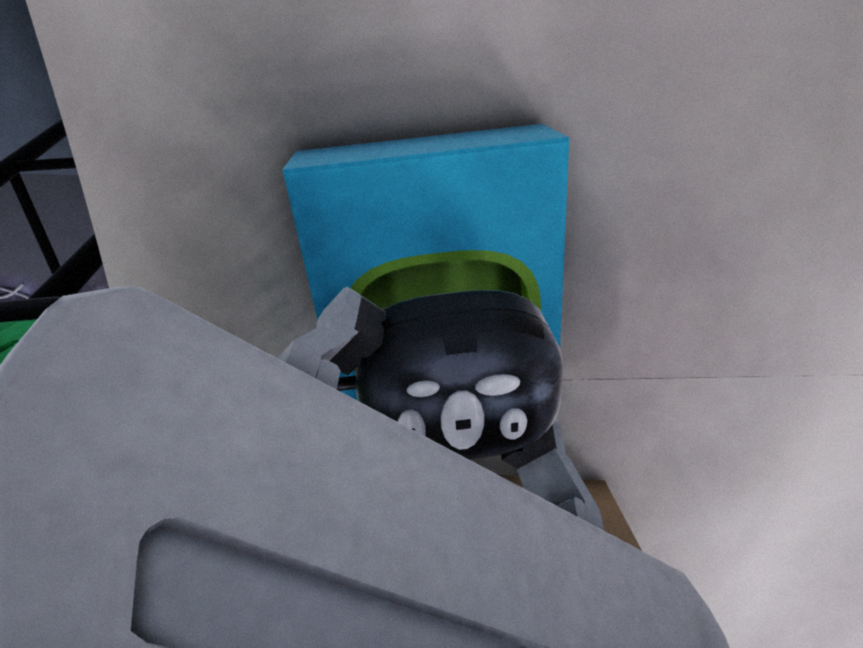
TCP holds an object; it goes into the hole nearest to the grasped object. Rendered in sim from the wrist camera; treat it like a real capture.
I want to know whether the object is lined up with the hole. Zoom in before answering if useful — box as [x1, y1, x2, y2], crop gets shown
[310, 180, 610, 480]
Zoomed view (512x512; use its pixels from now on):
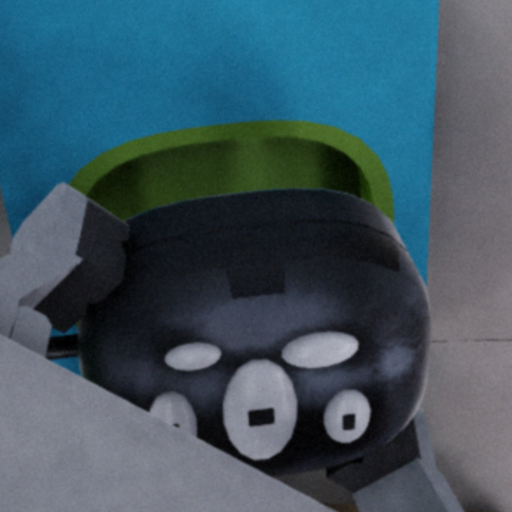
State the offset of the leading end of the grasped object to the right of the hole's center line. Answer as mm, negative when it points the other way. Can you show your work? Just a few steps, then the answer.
Leading end at [243, 301], hole at [228, 255]
Gap along the axis ≈ 20.7 mm
Pushed straight in, it lands at [231, 251]
Its miss has a component of 4.2 px to the right
Scale that way ≈ 4.38 px/mm
Offset = 4.2 / 4.38 = 1.0 mm
=> 1.0
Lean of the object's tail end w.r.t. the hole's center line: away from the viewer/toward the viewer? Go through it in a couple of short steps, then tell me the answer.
Leading end at [243, 301]
30 mm back along its center line: [265, 402]
If it were straight, that would be at [265, 393]
The difference has a component of 9.0 px away from the viewer
At about 4.36 px/mm, that's 9.0 / 4.36 = 2.1 mm
Its tail end leans asin(2.1 / 30) = 4° that way, so its leading end points toward the viewer
=> Away
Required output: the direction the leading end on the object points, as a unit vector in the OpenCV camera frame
[-0.10, -0.55, 0.83]
